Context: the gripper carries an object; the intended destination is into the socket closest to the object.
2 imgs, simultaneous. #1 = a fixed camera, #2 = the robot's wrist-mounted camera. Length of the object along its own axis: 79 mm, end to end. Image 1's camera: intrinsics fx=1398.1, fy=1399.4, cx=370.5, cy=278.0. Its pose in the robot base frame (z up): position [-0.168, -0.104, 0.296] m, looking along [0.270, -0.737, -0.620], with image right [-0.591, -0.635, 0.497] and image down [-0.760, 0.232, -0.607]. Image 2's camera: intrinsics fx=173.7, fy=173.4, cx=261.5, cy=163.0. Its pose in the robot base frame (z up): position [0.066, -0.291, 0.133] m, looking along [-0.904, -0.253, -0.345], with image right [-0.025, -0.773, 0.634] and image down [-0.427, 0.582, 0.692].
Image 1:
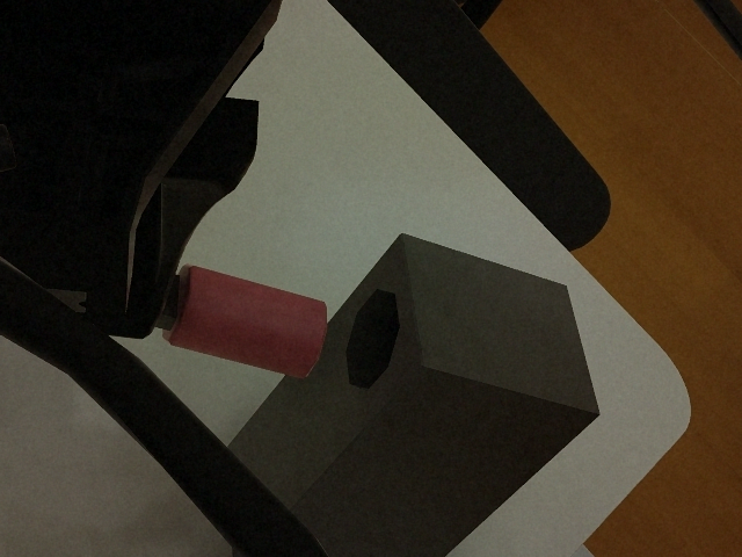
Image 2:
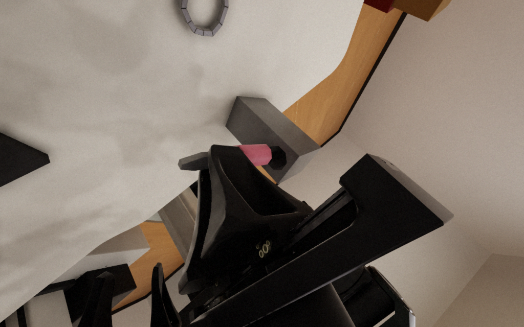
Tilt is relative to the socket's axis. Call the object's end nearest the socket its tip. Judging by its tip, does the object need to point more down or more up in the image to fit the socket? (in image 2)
up

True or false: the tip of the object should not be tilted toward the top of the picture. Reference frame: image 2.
False

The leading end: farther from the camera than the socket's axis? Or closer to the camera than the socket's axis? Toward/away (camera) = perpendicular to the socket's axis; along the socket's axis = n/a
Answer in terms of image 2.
farther

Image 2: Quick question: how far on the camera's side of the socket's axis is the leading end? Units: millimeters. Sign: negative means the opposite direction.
-3

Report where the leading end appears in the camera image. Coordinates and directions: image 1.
(313,339)

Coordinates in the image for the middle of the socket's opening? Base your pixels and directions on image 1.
(372,339)

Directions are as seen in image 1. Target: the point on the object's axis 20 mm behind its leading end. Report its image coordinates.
(234,318)

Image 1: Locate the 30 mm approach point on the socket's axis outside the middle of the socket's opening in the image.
(260,308)

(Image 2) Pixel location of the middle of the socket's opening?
(275,158)

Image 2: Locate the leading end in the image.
(264,154)

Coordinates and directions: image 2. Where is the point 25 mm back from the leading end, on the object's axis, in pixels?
(244,156)

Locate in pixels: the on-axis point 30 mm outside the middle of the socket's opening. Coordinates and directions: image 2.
(255,165)

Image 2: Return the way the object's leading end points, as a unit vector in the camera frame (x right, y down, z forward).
[0.66, -0.11, 0.74]

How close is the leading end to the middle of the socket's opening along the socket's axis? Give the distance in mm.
12 mm

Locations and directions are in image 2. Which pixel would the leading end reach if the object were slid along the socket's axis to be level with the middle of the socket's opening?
(271,152)

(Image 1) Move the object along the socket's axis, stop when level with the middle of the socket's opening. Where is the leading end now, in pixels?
(356,351)

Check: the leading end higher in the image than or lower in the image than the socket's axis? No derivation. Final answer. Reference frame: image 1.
lower
